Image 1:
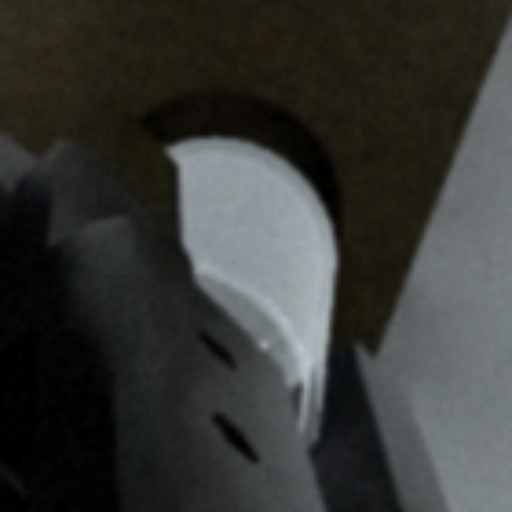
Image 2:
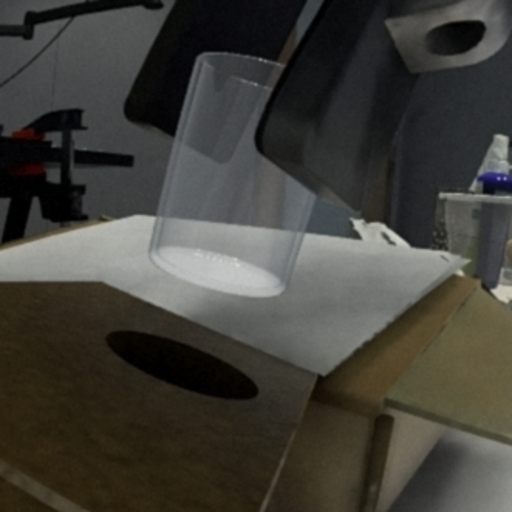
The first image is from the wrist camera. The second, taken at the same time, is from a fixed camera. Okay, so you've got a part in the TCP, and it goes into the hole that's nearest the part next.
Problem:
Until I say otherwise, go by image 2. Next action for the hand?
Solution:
Tilt the part's rear end 6 degrees to the right and 8 degrees further from the camera, pivoting on its leading end. Then guide it straight in.
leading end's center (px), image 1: (219, 249)
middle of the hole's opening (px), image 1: (218, 216)
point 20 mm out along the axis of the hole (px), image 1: (218, 267)
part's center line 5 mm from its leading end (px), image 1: (212, 270)
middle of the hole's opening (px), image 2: (183, 362)
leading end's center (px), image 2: (216, 274)
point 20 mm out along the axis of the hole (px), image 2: (228, 242)
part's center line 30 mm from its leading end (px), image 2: (270, 84)
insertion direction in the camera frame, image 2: [-0.37, 0.92, 0.15]
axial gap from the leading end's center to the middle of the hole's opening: 15 mm
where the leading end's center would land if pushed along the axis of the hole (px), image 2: (183, 362)
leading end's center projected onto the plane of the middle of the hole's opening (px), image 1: (219, 213)
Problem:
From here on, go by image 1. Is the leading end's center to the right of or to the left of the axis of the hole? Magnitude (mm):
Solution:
0 mm
